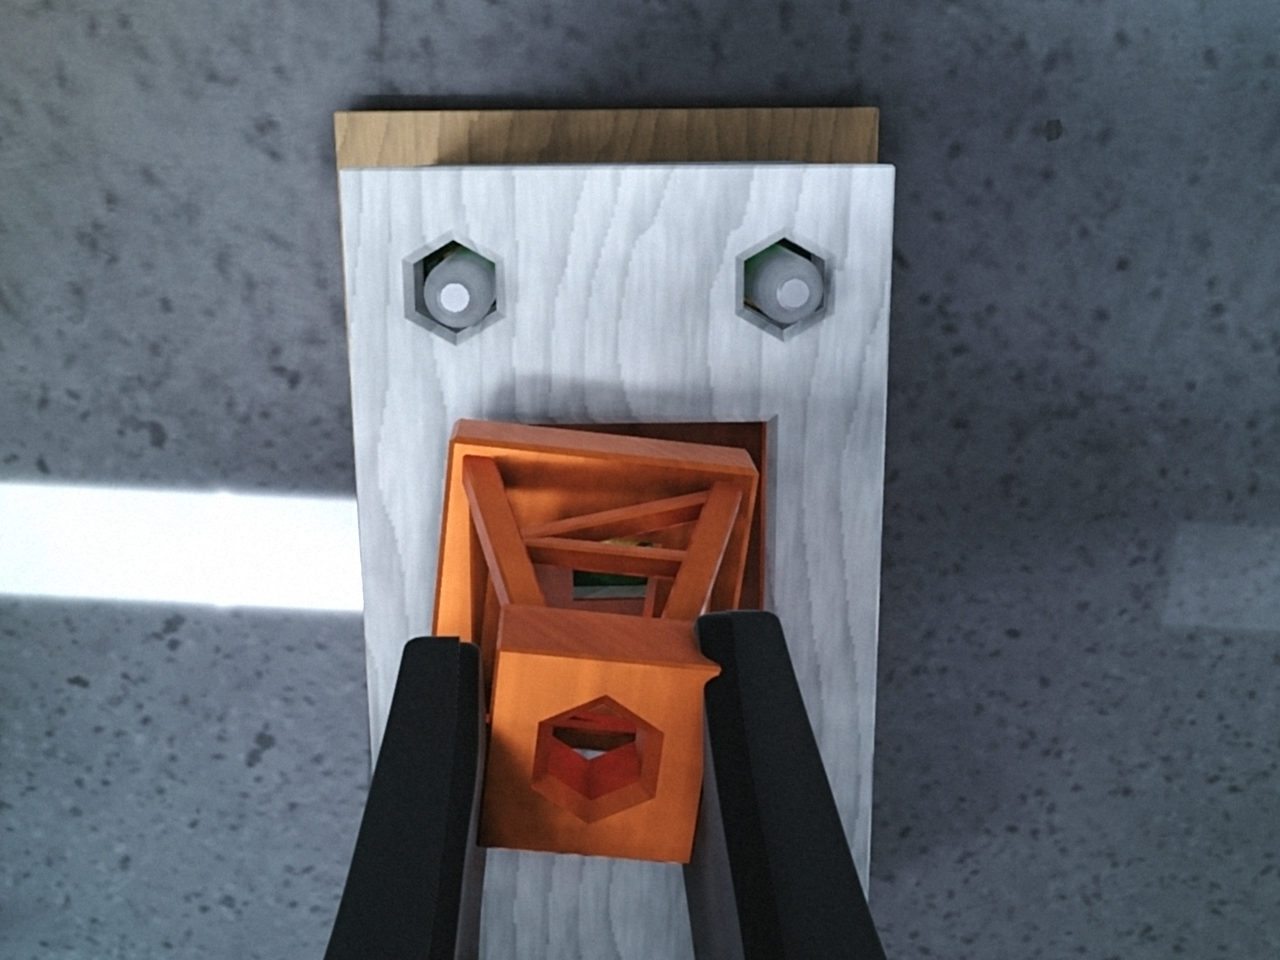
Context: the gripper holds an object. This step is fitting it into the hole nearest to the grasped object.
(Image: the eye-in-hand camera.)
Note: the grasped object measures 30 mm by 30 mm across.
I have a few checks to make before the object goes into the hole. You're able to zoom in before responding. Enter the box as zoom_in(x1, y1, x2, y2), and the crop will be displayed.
zoom_in(200, 240, 910, 950)
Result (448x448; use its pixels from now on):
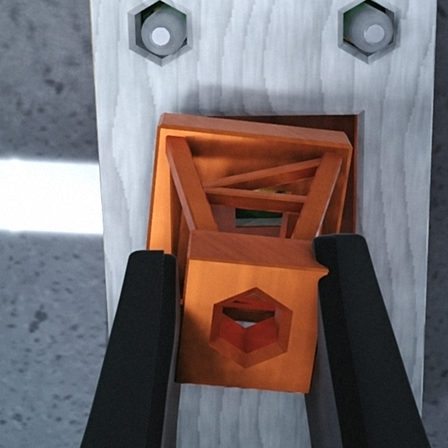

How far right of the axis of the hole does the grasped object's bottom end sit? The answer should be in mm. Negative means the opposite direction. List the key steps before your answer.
Leading end at (243,208), hole at (266,205)
Gap along the axis ≈ 4.5 mm
Pushed straight in, it lands at (243,200)
Its miss has a component of 22.8 px left
Scale that way ≈ 5.87 px/mm
Offset = 22.8 / 5.87 = 3.9 mm
Answer: -3.9

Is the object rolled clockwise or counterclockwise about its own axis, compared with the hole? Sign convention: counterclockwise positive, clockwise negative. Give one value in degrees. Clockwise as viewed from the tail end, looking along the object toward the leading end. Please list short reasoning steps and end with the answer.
Across its leading end, its midline runs from (152,199) to (333,217)
Matched to the hole, that would run from (152,210) to (334,206)
So it's rolled about 7° clockwise
Answer: -7

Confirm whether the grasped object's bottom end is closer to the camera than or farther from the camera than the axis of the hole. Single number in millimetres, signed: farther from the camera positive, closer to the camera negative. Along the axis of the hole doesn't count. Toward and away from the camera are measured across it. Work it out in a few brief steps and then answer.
Leading end at (243,208), hole at (266,205)
Gap along the axis ≈ 4.5 mm
Pushed straight in, it lands at (243,200)
Its miss has a component of 6.8 px closer to the camera
Scale that way ≈ 5.62 px/mm
Offset = 6.8 / 5.62 = 1.2 mm
Answer: -1.2

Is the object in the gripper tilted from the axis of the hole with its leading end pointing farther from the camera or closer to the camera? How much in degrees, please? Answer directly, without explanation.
closer, 3 degrees

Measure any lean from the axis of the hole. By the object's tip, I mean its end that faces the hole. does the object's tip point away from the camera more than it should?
no

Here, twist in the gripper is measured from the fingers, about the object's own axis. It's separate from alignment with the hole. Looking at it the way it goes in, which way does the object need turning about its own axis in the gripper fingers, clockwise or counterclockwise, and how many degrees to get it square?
7° counterclockwise

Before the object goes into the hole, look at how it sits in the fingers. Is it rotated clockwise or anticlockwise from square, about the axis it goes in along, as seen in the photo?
It's rotated clockwise from square.
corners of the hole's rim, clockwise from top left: (169,115), (361,112), (358,291), (175,295)
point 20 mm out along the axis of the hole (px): (270,245)
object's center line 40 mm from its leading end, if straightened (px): (244,306)
